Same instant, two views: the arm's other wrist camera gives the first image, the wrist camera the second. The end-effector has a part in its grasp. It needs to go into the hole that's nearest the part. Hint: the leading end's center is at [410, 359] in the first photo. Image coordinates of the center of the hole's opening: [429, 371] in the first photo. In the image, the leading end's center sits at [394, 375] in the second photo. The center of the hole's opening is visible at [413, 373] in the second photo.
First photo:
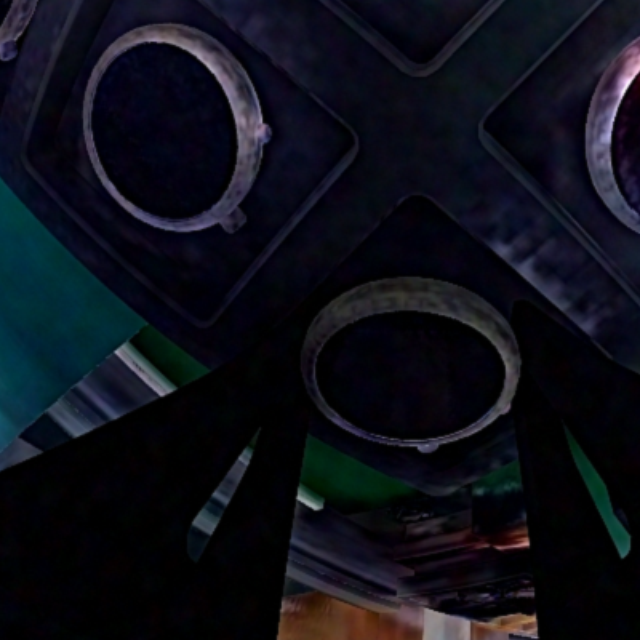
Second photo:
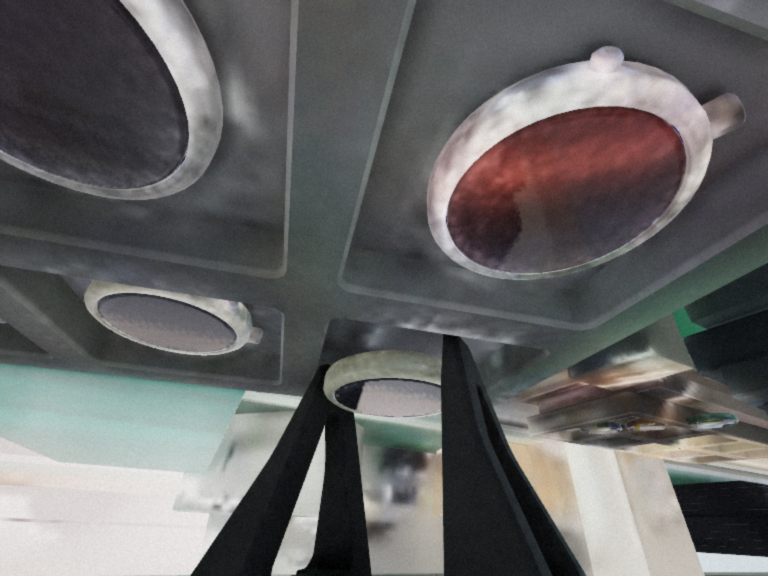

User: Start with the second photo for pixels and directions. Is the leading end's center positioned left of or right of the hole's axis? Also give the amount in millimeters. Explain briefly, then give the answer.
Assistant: Leading end at [394, 375], hole at [413, 373]
Gap along the axis ≈ 2.1 mm
Pushed straight in, it lands at [394, 369]
Its miss has a component of 18.6 px left
Scale that way ≈ 2.96 px/mm
Offset = 18.6 / 2.96 = 6.3 mm
Final answer: left, 6.3 mm
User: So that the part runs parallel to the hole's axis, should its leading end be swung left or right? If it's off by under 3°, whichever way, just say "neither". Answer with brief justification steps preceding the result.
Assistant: Leading end at [394, 375]
10 mm back along its center line: [394, 405]
If it were straight, that would be at [393, 405]
The difference has a component of 0.3 px right
At about 3.16 px/mm, that's 0.3 / 3.16 = 0.1 mm
Its rear end leans asin(0.1 / 10) = 1° that way, so its leading end points left
Final answer: neither
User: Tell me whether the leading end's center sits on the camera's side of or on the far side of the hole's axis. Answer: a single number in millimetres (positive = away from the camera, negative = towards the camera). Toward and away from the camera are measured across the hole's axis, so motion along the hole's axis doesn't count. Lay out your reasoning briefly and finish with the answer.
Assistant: The second photo: leading end at [394, 375], hole at [413, 373]
The first photo: leading end at [410, 359], hole at [429, 371]
Let g be the gap along the axis, d the offset away from the second photo's camera, and s the offset to the right in the second photo
s ≈ -6.3 mm
In the second photo it looks 0.7 mm out along the axis: 0.94 g + 0.35 d + 0.01 s = 0.7
In the first photo it looks -4.1 mm across the axis (right is positive): -0.44 d + 0.9 s = -4.1
Solving: g = 2.1 mm, d = -3.6 mm
Final answer: -3.6
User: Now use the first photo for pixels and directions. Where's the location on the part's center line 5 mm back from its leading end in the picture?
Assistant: [410, 376]
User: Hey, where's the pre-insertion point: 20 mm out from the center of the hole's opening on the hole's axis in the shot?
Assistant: [428, 442]
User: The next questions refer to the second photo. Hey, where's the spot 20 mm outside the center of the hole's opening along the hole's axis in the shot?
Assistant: [413, 435]
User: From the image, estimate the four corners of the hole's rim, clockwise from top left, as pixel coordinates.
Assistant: [329, 316], [554, 351], [463, 407], [309, 389]
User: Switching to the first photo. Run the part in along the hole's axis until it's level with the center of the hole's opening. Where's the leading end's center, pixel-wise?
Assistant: [411, 353]
